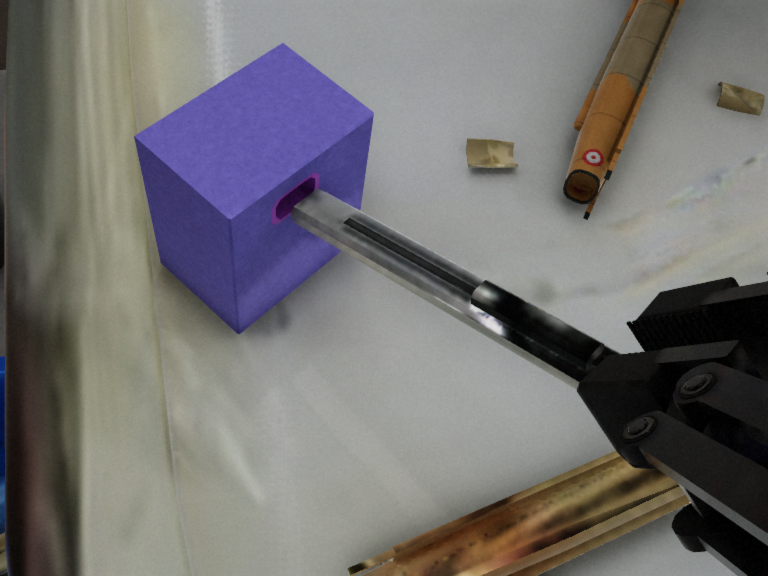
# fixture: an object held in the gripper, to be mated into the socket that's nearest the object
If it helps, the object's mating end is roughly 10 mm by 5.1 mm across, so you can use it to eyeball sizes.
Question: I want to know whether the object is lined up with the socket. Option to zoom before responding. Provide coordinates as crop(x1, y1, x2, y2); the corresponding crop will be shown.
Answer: crop(230, 130, 450, 350)
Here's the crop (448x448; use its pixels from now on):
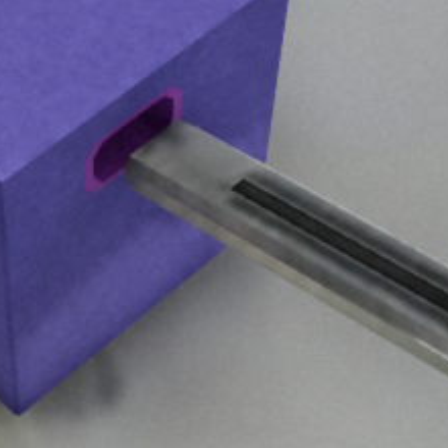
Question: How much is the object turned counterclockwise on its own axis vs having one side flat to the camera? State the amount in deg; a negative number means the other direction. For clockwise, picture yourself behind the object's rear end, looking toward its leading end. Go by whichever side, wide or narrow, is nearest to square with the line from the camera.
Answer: -35
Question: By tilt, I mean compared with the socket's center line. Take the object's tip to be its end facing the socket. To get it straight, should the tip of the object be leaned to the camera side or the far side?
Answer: Lean it 15° to the camera side.
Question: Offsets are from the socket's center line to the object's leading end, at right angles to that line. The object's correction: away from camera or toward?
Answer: Away from the camera.
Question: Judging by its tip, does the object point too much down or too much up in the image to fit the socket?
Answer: down
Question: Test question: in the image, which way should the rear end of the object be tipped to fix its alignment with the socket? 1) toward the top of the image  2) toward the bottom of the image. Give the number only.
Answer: 2
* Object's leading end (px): [157, 154]
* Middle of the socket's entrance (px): [133, 139]
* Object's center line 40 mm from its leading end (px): [429, 308]
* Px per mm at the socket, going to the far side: 3.7
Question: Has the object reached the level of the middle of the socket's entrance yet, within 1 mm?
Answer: No
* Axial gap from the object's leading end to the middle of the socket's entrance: 4.4 mm
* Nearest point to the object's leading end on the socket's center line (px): [160, 162]
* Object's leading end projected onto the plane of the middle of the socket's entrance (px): [130, 131]
